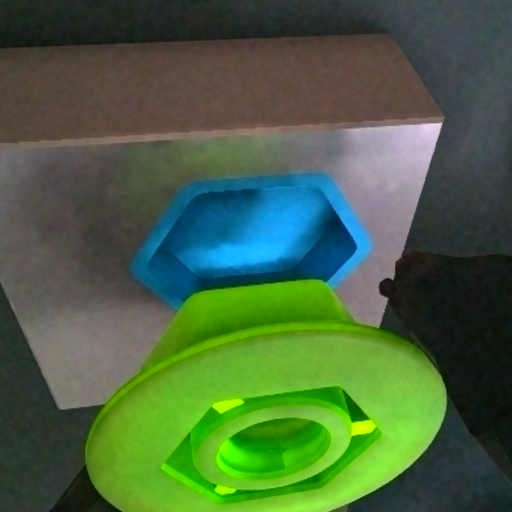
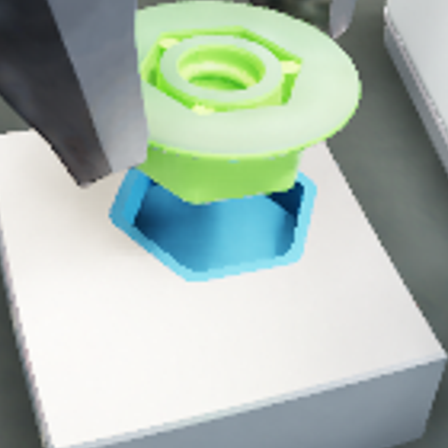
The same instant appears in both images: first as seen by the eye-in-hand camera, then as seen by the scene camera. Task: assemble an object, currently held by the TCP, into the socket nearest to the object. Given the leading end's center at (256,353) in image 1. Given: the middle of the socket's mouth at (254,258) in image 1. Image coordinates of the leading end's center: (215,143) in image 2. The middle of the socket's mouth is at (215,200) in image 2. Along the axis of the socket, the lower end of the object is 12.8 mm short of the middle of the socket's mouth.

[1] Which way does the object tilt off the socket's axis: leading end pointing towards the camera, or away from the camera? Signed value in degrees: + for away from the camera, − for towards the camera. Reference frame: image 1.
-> +6

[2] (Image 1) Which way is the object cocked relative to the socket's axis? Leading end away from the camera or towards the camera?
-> away

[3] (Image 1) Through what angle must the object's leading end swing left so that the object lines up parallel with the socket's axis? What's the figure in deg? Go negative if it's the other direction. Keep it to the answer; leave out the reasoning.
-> -1

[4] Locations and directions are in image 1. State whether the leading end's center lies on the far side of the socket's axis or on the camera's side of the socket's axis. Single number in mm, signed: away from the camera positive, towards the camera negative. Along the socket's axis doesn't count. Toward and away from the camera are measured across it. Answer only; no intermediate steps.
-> +1.9

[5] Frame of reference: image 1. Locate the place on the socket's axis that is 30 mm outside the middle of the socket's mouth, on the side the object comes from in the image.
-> (298,502)

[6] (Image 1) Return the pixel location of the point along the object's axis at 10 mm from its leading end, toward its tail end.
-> (271,432)

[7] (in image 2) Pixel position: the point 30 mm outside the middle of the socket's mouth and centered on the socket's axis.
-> (233,26)

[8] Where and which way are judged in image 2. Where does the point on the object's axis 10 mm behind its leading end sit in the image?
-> (220,79)

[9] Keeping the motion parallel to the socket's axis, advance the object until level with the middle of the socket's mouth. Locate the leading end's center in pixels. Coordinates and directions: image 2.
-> (209,212)

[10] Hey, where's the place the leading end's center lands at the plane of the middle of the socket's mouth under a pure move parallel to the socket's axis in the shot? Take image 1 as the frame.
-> (243,269)

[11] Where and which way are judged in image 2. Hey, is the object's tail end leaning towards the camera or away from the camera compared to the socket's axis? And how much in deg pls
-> 6° away

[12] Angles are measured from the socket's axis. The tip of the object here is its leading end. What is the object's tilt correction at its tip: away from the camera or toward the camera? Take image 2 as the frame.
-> The tip needs 6° away from the camera.

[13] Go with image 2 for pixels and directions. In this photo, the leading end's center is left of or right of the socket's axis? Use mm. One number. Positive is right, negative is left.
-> -0.7

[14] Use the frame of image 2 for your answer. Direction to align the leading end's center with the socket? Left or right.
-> right
